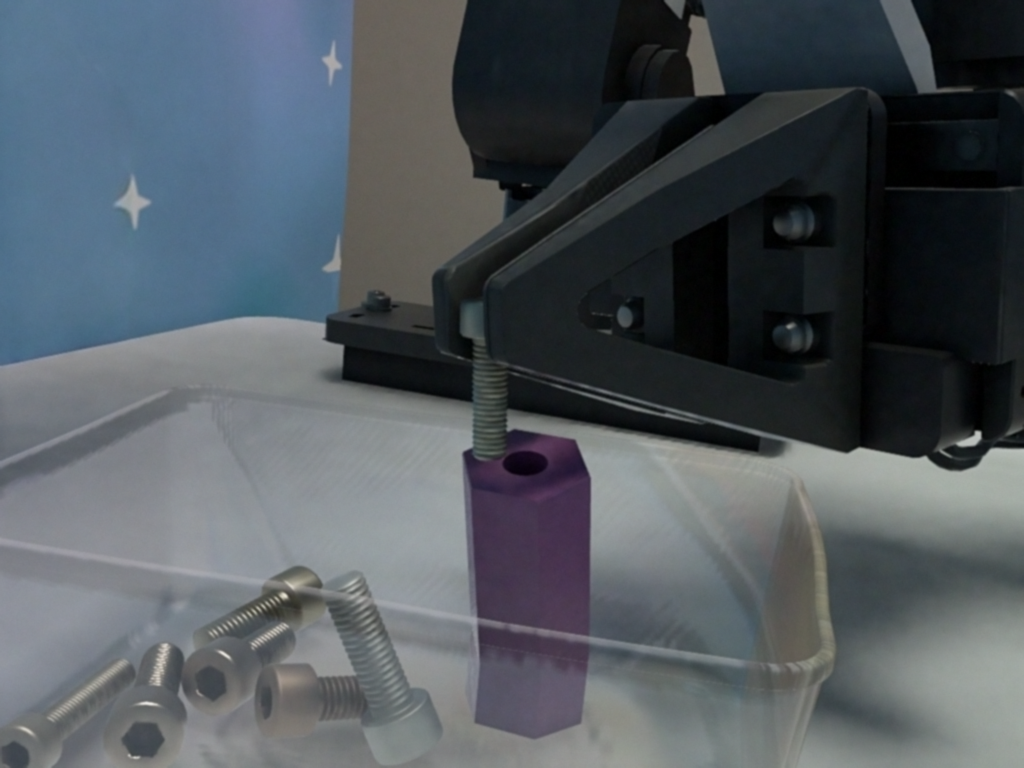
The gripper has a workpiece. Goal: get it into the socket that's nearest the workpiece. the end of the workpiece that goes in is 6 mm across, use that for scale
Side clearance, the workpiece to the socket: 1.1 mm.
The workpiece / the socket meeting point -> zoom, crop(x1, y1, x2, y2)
crop(380, 330, 650, 600)
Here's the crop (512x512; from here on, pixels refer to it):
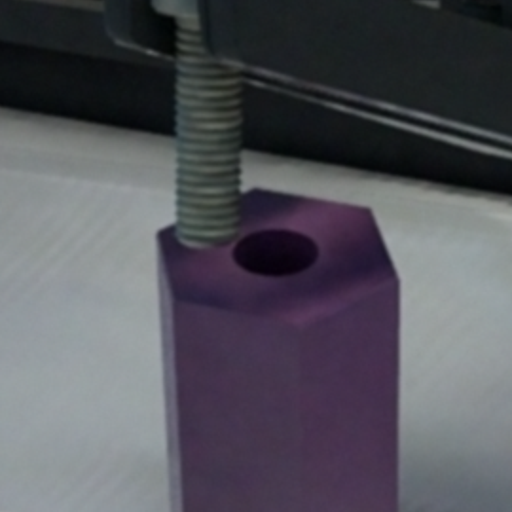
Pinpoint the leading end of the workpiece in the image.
x=207, y=242
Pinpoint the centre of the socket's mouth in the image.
x=275, y=252
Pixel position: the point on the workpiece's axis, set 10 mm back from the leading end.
x=208, y=132
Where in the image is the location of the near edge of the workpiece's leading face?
x=208, y=250
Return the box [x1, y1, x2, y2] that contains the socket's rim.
[231, 228, 319, 276]
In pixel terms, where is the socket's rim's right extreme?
x=319, y=250
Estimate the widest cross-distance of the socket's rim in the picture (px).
88
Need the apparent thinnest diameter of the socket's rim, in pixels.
48
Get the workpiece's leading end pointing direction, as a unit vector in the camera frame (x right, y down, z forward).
[-0.01, 0.99, 0.17]
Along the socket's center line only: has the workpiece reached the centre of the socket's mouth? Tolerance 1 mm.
no
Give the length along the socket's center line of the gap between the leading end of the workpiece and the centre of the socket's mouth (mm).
5.4
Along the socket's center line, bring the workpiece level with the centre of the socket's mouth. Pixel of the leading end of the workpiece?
x=209, y=292
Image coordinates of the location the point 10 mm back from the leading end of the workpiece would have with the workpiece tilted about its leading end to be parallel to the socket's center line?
x=204, y=145
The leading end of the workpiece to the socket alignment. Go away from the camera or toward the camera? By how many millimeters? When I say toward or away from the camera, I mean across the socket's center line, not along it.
6.4 mm away
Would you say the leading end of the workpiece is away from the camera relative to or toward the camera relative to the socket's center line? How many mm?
6.4 mm toward
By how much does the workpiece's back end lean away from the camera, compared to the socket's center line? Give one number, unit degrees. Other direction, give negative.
+19
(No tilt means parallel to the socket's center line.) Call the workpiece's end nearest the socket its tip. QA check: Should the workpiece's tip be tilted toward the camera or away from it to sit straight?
The tip should be tilted 19° away from the camera.
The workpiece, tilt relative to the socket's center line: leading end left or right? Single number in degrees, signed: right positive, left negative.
-2
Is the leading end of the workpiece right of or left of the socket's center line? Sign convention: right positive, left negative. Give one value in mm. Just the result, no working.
-6.2
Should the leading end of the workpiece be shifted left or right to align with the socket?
right
